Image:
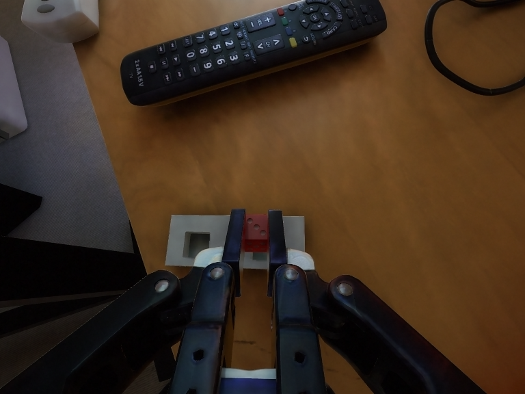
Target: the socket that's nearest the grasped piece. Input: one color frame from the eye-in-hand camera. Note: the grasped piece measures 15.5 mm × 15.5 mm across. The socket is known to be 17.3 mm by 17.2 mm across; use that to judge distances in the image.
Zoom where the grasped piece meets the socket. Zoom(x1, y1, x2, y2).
zoom(210, 200, 310, 300)
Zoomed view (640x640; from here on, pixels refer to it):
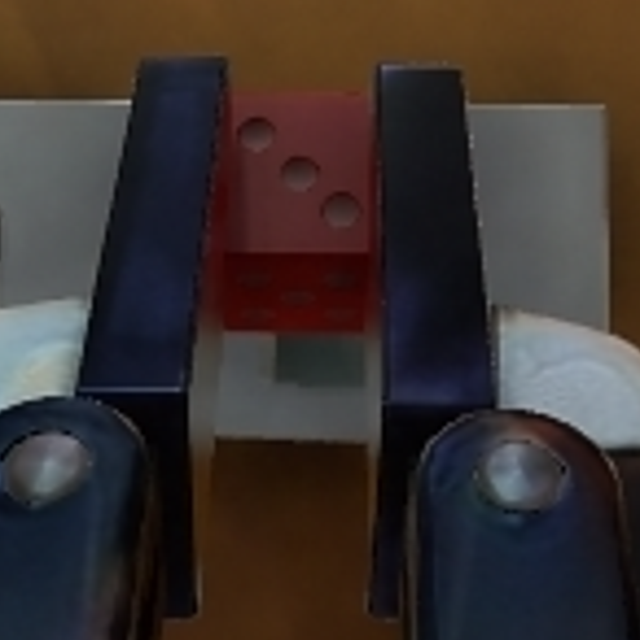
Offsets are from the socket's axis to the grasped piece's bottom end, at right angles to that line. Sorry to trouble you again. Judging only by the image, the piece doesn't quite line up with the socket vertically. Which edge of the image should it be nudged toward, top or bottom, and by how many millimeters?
Bottom, 2.1 mm
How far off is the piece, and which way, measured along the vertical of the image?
2.1 mm toward the top
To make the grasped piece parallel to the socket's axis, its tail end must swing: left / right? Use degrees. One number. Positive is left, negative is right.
+7
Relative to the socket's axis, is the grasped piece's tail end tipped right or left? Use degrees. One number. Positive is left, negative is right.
-7
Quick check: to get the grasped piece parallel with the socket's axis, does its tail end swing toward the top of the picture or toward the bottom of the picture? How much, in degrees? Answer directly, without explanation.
down, 19 degrees
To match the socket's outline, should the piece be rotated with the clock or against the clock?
with
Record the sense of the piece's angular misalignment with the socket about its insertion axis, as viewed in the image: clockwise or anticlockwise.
anticlockwise
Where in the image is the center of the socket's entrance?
(348, 297)
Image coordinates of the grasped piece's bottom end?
(300, 253)
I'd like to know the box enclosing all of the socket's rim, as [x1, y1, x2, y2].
[258, 209, 437, 389]
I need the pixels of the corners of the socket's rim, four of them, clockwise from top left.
(266, 209), (437, 212), (433, 389), (258, 384)
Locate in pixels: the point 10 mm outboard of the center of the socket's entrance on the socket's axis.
(336, 288)
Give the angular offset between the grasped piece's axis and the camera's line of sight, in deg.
25 degrees
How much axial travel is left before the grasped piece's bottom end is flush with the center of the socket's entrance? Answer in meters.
Hard to tell when looking along the axis: probably 0.0170 to 0.0340 m. A look from the side would settle it.
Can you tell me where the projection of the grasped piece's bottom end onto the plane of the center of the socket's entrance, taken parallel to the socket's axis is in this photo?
(329, 276)
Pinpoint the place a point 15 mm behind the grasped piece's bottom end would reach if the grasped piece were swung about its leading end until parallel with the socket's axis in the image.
(273, 232)
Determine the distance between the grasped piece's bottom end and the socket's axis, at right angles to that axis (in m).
0.0028 m
